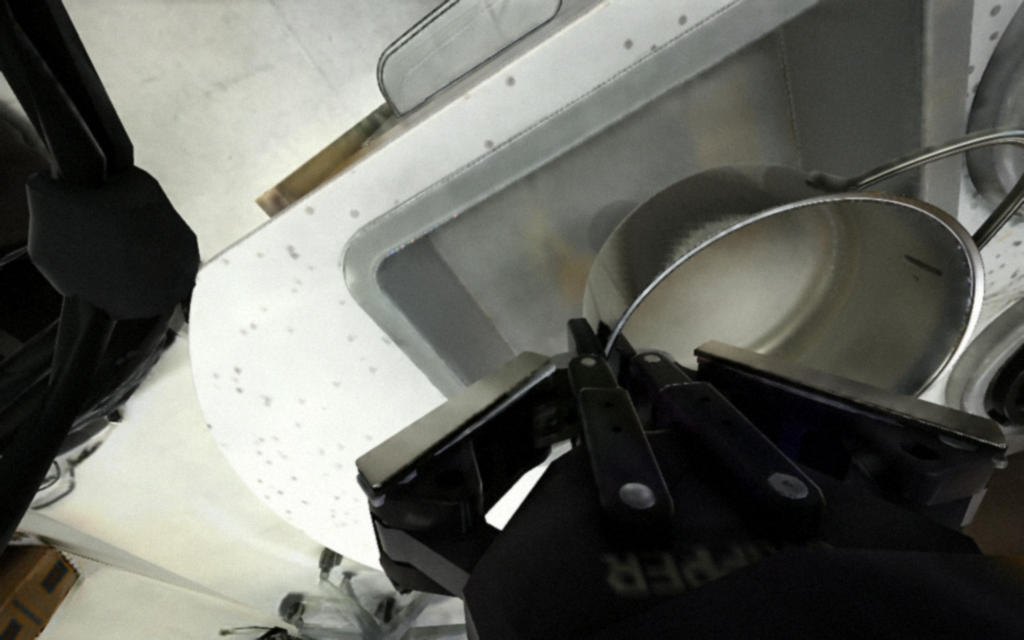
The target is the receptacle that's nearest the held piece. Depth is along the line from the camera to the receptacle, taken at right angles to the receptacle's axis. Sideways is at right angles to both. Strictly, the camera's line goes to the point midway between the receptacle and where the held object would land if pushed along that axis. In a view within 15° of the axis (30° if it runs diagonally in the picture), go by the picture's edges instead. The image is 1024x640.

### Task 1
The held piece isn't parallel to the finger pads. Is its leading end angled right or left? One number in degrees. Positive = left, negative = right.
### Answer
0
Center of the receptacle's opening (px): (660, 288)
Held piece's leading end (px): (703, 286)
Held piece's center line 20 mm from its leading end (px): (722, 309)
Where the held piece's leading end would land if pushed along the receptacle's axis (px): (701, 285)
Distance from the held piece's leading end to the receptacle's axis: 20.0 mm
